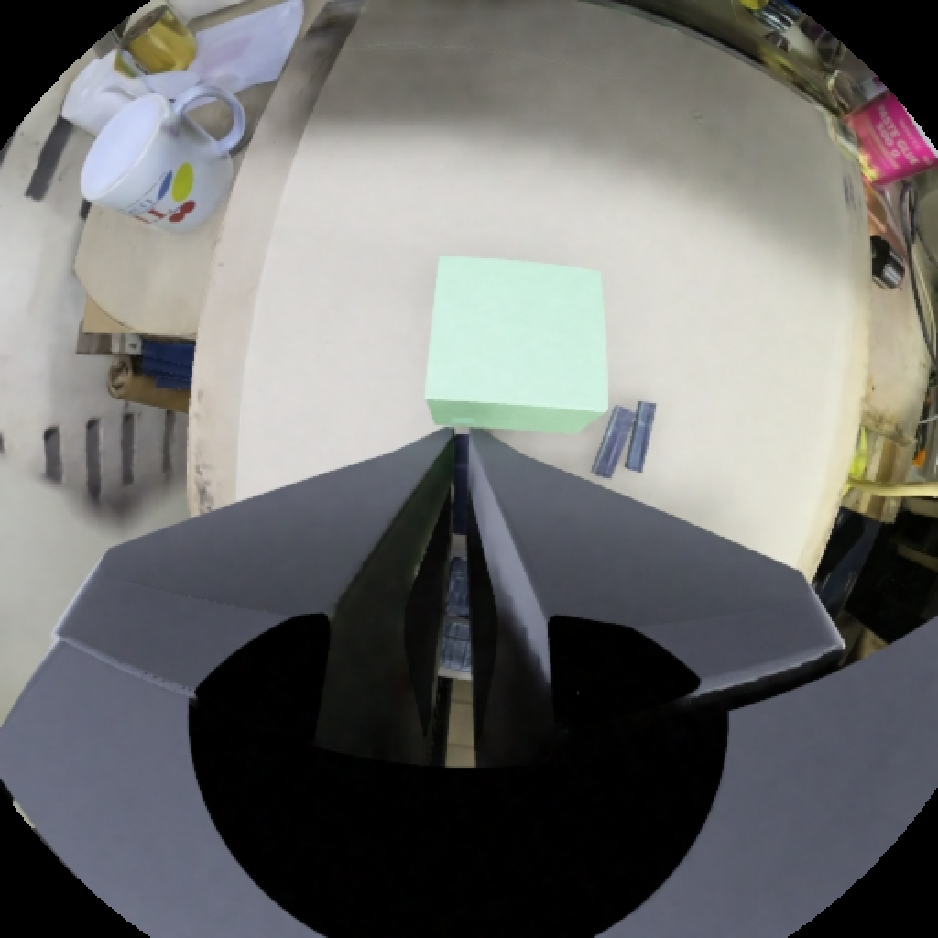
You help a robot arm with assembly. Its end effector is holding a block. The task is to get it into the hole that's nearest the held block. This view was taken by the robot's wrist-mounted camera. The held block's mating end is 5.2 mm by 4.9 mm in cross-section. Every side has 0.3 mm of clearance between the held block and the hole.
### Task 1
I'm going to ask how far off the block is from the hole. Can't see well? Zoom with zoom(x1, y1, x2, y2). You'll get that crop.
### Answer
zoom(340, 360, 540, 560)
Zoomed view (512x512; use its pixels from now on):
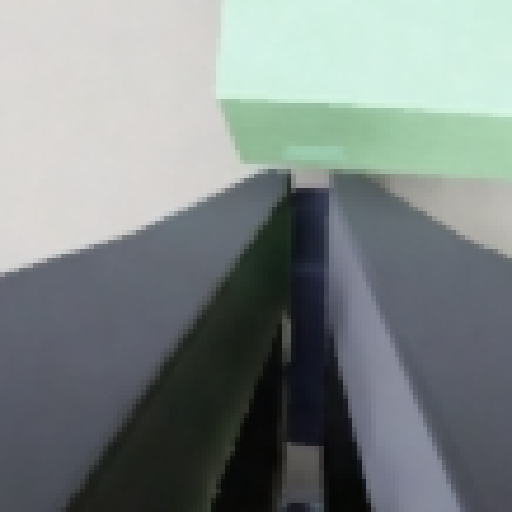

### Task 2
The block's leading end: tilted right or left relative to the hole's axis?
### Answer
Left

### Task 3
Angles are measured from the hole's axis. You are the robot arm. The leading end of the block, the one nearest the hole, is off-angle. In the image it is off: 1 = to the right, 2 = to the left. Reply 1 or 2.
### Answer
2

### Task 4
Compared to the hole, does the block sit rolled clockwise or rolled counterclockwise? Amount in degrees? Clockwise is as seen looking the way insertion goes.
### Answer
Unclear from this view: somewhere between 18.0° clockwise and 22.0° counterclockwise. A closer look or another angle would help.

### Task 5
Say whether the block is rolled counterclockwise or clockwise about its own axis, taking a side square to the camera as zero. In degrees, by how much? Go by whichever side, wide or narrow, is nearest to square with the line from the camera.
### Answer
Unclear from this view: probably between 17.0° clockwise and 23.0° counterclockwise. I'd look again from closer, or from another side.

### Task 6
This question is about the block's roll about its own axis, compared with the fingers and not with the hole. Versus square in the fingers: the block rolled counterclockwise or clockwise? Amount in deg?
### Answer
Hard to tell from this view: probably between 27.0° clockwise and 13.0° counterclockwise. A closer look or another angle would help.

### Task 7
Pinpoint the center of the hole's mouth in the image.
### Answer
(313, 153)

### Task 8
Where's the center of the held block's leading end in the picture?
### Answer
(310, 193)

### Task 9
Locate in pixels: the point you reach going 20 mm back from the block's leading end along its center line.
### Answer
(319, 409)

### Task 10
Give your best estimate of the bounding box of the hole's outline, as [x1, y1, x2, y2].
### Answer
[280, 144, 346, 161]

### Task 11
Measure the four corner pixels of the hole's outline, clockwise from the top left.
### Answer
(280, 144), (346, 147), (345, 161), (283, 158)

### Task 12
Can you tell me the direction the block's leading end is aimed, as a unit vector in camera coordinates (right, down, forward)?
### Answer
[-0.04, -0.99, 0.12]

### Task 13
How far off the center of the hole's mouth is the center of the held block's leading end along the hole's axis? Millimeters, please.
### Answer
3.2 mm

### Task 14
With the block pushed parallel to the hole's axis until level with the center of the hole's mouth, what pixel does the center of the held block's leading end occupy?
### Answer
(312, 159)
